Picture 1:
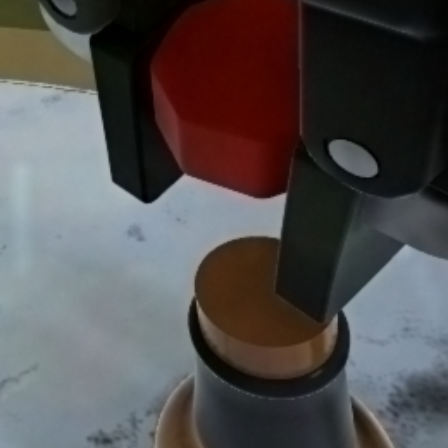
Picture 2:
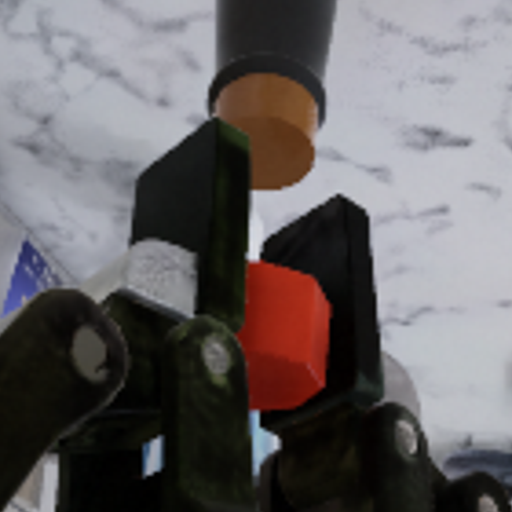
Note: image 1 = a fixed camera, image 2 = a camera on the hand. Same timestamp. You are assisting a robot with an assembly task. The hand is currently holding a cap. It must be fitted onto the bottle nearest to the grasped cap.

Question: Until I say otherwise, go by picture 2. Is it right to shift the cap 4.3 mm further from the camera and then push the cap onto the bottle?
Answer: Not yet. Tilt the cap's rear end 7.9° nearer to the camera, pivoting on its leading end. Then make that move, and guide it straight on.
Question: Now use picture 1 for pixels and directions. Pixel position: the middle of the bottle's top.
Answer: (263, 288)
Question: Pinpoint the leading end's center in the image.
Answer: (256, 117)
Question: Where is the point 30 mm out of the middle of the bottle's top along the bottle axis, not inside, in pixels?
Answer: (258, 173)
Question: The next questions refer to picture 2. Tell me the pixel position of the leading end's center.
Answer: (252, 299)
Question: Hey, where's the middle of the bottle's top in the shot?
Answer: (262, 155)
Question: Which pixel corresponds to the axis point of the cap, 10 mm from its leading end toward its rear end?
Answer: (248, 357)
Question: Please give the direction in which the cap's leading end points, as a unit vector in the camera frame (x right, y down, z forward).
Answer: [0.04, -0.80, 0.60]
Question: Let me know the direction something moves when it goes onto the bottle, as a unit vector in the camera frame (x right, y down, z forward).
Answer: [0.05, -0.71, 0.70]
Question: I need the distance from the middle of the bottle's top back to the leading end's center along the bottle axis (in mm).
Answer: 36.7
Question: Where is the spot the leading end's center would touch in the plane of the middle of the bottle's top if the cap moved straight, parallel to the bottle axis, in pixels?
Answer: (265, 138)
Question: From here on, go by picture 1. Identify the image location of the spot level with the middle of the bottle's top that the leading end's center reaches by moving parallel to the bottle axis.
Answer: (263, 265)
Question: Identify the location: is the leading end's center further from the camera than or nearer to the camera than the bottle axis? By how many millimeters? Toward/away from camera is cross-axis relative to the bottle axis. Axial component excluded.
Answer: 4.3 mm further
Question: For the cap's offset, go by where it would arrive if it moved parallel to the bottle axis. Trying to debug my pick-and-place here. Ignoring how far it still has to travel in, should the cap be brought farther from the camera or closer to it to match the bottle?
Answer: Closer
